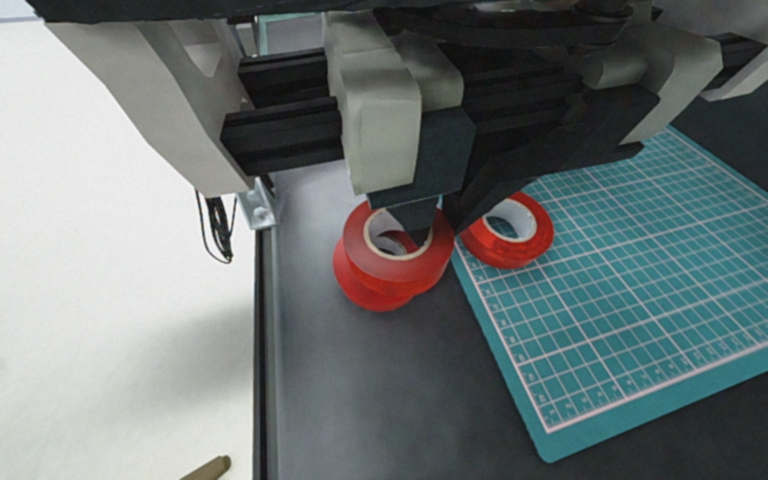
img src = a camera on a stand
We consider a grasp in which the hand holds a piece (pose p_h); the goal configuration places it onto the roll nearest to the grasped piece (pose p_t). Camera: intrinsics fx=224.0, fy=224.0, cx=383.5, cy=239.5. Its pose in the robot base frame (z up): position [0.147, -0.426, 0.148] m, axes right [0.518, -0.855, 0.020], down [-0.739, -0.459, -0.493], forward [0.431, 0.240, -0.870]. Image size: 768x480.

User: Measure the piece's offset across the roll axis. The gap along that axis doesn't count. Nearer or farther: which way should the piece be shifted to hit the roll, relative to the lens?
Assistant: Nearer

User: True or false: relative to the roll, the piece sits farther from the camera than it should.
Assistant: True

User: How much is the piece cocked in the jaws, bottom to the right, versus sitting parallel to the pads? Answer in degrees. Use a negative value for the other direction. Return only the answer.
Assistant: -3

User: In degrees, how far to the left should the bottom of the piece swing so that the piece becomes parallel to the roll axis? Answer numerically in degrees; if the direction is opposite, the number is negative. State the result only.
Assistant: +2

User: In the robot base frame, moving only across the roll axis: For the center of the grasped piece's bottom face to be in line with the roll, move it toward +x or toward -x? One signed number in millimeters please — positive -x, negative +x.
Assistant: +6

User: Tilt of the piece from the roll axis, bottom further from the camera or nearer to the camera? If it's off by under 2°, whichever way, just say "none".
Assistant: Nearer

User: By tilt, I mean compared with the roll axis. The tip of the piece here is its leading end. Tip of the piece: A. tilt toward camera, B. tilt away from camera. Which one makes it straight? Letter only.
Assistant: B

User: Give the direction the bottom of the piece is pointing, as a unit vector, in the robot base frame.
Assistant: [-0.10, -0.09, -0.99]

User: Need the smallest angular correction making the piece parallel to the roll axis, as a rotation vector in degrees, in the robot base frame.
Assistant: [5, -6, 0]

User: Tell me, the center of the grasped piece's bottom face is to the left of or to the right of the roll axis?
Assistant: Right

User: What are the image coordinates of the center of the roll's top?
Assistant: (379, 257)

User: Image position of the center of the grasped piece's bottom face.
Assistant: (396, 250)

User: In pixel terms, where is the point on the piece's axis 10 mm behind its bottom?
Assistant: (397, 240)

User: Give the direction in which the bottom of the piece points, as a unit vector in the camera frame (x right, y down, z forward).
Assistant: [0.00, 0.60, 0.80]

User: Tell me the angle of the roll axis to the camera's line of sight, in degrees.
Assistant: 25°

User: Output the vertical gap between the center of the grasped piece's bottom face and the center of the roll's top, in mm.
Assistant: 8 mm

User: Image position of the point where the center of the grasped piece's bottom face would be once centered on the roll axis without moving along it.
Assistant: (379, 251)

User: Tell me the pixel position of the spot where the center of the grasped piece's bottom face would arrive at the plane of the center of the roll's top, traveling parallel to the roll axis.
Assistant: (395, 256)

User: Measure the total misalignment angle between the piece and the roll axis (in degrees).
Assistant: 8°
